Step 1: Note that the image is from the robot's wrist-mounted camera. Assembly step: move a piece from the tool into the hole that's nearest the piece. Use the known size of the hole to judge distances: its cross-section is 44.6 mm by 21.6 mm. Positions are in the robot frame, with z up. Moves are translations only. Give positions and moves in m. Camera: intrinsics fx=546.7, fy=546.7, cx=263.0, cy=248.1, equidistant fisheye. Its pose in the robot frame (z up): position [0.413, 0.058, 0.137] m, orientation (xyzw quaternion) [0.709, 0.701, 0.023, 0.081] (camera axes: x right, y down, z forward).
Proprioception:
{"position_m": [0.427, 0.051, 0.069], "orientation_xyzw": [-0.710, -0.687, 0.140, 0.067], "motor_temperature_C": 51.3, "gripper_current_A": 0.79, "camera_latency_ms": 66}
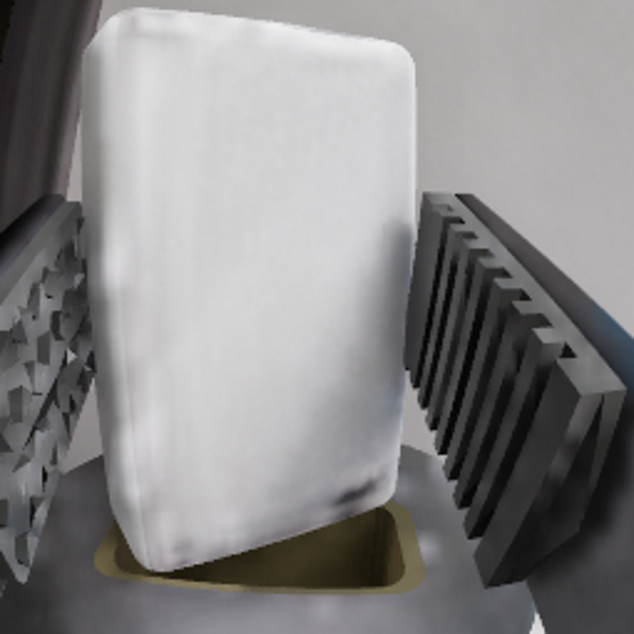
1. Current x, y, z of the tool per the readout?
[0.427, 0.051, 0.069]

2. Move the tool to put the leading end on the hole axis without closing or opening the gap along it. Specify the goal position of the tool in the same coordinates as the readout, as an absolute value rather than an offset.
[0.427, 0.051, 0.068]

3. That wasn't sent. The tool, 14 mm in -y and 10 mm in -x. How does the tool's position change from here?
[-0.010, -0.014, 0.000]
